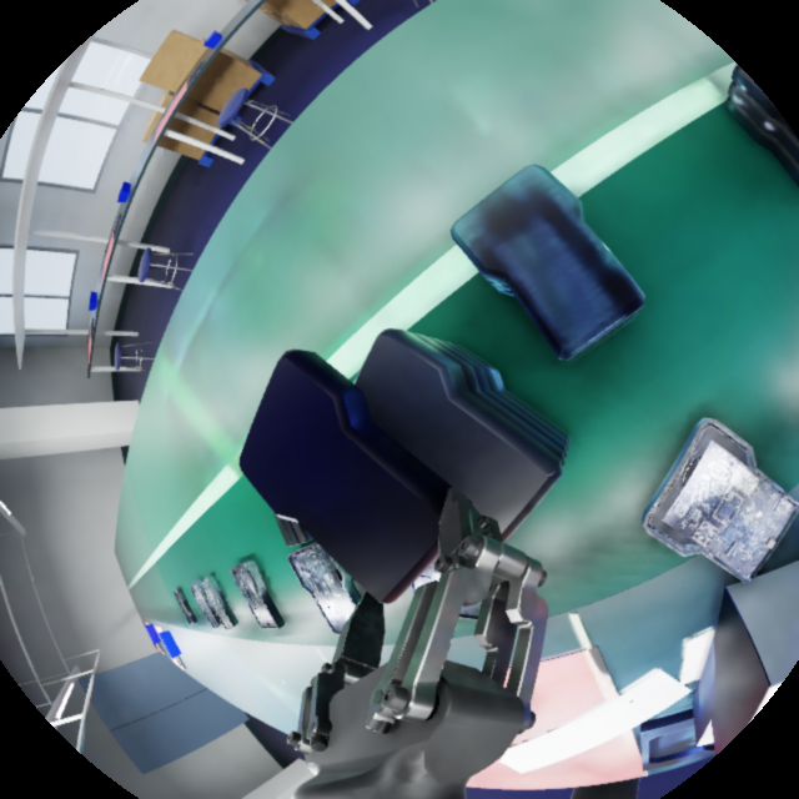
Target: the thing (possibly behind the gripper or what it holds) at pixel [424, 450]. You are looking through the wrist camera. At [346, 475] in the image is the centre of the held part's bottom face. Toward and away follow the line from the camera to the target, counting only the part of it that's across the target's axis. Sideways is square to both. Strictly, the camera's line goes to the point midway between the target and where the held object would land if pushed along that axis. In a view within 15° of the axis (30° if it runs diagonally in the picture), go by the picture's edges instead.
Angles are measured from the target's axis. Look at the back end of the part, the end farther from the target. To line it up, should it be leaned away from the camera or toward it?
Away
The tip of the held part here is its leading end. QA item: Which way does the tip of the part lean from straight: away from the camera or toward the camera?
The tip leans 5° away from the camera.
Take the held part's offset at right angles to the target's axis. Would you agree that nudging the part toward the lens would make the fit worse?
No
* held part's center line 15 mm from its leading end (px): [330, 481]
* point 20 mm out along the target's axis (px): [407, 457]
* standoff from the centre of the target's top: 26.1 mm
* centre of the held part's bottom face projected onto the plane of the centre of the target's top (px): [371, 467]
